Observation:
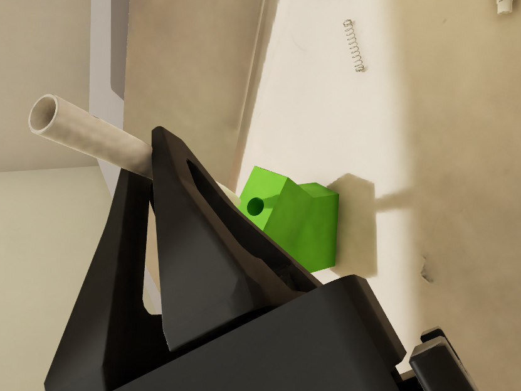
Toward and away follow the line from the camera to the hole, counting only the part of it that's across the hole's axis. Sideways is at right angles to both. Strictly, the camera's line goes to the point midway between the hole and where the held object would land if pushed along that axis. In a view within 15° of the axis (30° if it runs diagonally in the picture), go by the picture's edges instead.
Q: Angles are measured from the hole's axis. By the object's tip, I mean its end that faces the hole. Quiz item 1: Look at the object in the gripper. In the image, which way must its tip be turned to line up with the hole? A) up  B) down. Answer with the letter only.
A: B

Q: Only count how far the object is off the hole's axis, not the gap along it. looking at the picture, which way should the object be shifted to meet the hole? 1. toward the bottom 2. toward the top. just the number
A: 2

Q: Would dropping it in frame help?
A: No

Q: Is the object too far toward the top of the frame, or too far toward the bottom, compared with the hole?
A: Too far toward the bottom

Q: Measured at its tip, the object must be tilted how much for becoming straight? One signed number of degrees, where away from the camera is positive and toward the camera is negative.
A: -8°

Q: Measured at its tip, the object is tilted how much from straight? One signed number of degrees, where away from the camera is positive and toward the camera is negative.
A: +8°

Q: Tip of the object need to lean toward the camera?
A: Yes

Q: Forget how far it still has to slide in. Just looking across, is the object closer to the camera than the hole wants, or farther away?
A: farther away

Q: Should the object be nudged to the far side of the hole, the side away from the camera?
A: No

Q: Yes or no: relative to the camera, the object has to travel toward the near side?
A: Yes
